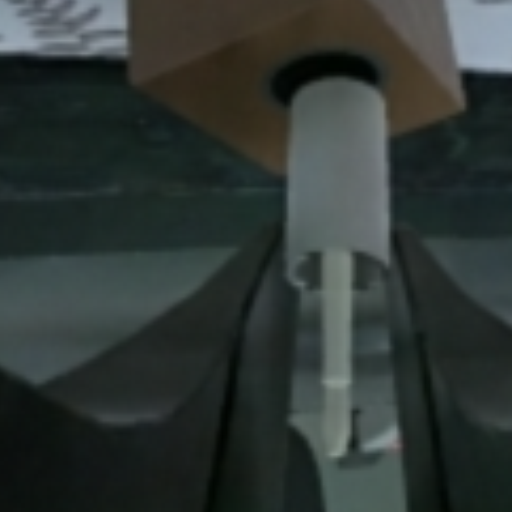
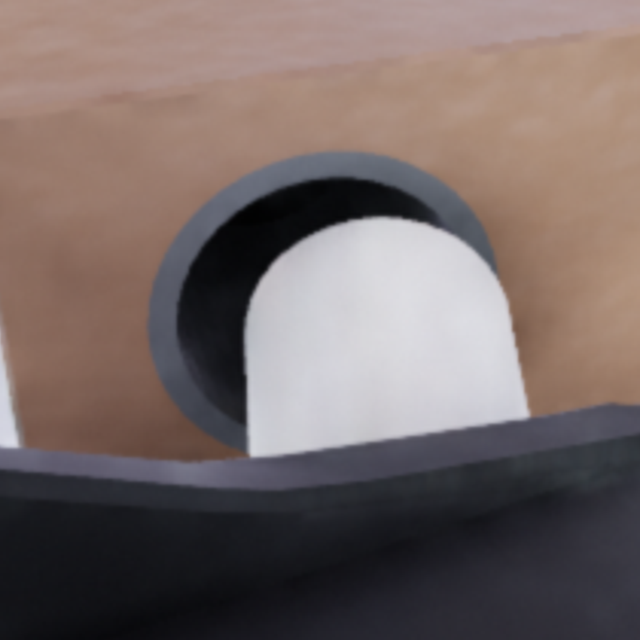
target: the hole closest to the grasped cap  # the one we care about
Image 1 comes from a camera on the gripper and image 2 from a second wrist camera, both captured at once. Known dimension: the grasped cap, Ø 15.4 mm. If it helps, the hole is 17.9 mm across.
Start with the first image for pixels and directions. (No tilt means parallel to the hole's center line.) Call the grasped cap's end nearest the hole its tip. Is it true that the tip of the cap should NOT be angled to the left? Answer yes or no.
no
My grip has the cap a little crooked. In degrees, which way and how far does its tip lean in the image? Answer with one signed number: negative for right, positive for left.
-7°
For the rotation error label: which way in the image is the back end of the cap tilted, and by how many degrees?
Left, 7°
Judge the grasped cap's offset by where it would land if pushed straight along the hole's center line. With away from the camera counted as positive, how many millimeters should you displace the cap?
-1.9 mm
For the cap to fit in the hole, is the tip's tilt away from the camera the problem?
Yes
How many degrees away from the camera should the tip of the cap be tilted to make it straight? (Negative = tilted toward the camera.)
-7°
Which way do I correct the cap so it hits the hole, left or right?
left
